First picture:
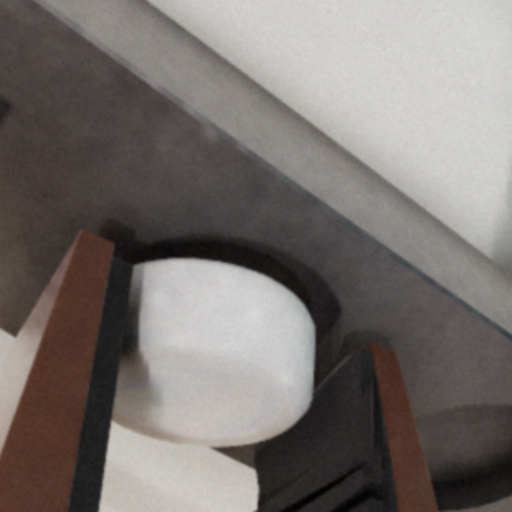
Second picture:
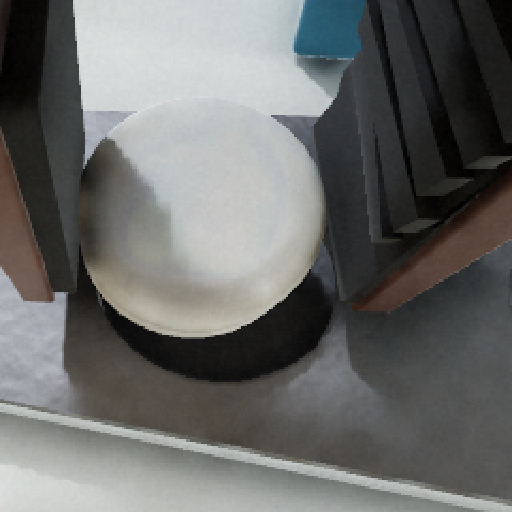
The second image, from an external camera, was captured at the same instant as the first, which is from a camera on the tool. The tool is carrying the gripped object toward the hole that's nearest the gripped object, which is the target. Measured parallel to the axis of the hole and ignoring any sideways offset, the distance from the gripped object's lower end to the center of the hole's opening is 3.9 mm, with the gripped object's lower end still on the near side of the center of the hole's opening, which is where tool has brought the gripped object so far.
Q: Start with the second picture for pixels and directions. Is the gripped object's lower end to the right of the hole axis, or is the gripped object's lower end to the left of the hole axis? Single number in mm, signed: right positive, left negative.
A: -4.3
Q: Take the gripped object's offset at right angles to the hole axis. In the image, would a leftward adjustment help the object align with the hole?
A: No
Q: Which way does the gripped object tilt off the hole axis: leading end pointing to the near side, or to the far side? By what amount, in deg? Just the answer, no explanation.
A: Far side, 7°
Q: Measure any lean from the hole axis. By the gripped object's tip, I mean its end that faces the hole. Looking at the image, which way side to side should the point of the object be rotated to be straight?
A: Right
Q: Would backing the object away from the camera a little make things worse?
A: Yes
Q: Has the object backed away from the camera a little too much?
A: Yes
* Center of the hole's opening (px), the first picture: (218, 329)
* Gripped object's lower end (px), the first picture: (200, 326)
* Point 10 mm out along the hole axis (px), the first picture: (209, 381)
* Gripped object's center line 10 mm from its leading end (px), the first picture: (192, 388)
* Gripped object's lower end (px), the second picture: (187, 232)
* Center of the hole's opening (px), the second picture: (214, 260)
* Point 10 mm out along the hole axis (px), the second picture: (218, 230)
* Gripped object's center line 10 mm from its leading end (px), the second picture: (196, 206)
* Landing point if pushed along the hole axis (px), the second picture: (186, 243)
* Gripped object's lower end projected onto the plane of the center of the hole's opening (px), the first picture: (204, 307)
